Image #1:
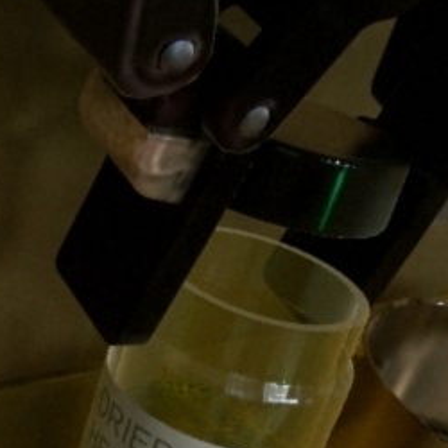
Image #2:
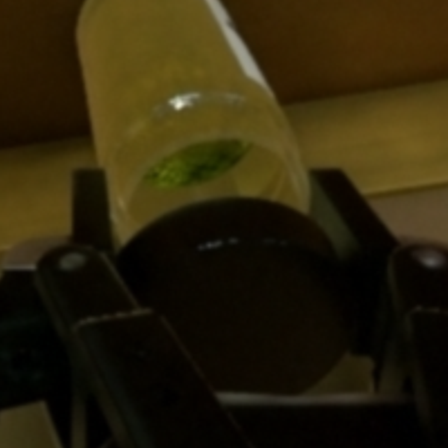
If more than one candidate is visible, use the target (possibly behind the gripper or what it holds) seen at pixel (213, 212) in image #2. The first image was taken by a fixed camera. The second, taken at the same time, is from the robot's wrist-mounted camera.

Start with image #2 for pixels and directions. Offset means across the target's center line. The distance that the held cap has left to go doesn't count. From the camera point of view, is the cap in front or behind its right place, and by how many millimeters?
Behind, 6.9 mm

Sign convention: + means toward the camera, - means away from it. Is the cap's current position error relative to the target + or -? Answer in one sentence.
The error is -.

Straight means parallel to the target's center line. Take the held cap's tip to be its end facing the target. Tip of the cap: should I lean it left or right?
Left.

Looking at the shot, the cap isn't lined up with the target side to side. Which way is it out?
Left

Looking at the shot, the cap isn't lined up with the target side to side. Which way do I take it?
Right
